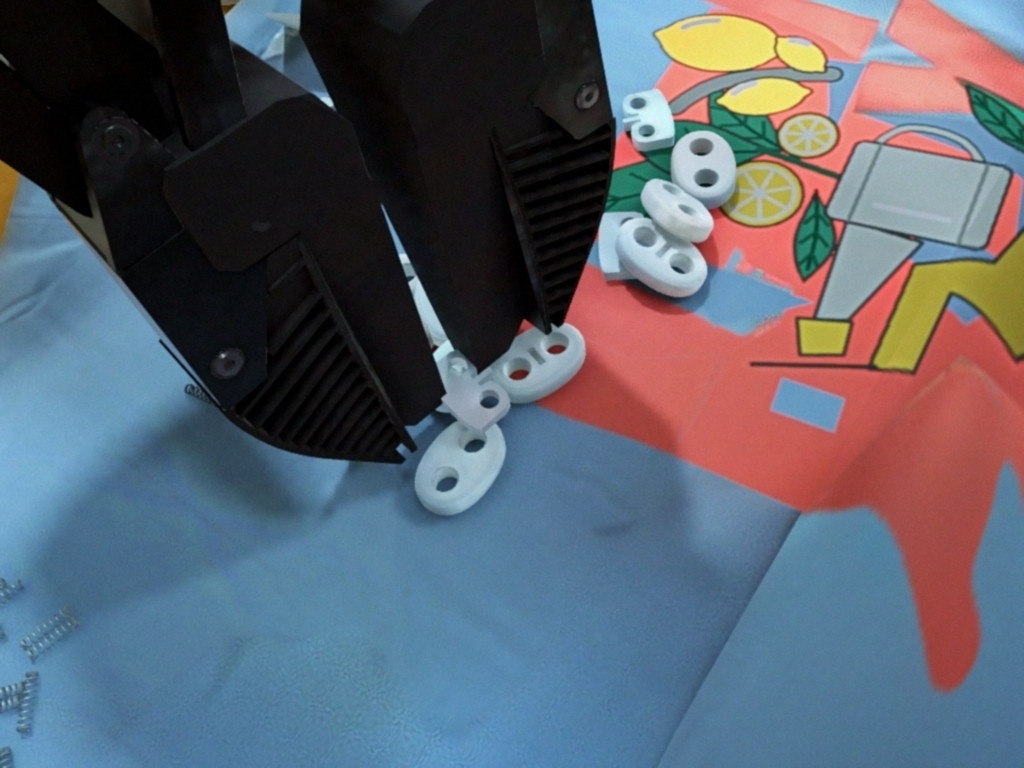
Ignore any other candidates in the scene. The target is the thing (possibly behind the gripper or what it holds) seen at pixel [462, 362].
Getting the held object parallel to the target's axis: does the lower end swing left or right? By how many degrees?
right, 4.0 degrees
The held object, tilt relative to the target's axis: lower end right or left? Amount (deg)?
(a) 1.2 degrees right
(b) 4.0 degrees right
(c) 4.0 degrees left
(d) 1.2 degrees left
c
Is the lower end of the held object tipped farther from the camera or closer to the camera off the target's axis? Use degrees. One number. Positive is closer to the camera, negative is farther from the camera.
-6.7
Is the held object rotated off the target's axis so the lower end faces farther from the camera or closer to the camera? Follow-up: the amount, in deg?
farther, 6.7 degrees
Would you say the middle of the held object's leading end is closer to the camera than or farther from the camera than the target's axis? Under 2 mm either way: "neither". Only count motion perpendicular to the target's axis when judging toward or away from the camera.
closer
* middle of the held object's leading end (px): [470, 392]
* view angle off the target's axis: 33.7 degrees
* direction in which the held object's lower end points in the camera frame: [0.03, 0.43, 0.90]
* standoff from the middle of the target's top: 3 mm
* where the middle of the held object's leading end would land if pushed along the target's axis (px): [472, 398]
